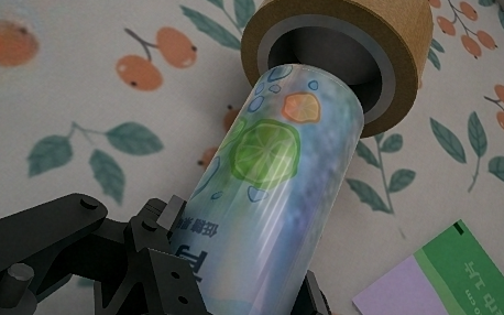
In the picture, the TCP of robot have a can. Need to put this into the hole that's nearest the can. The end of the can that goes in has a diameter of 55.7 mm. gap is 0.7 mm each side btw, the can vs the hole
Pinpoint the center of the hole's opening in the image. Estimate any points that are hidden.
(322, 77)
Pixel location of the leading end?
(312, 100)
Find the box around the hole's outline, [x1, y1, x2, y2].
[267, 26, 381, 120]
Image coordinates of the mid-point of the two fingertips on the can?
(232, 254)
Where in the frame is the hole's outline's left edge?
(269, 53)
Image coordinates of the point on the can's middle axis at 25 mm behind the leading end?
(292, 140)
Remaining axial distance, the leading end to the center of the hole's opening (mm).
7.5 mm
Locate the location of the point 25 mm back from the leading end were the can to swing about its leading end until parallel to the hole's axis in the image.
(294, 137)
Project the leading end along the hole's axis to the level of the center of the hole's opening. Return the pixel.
(317, 90)
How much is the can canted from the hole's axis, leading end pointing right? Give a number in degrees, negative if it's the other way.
0
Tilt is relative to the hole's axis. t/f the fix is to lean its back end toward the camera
true
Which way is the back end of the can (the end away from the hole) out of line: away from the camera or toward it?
Away from the camera
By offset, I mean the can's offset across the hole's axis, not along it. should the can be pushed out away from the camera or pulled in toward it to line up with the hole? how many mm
pulled in toward the camera, 9.2 mm
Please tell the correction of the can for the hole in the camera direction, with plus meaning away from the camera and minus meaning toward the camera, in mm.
-9.2 mm
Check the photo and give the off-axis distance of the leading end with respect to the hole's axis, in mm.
9.2
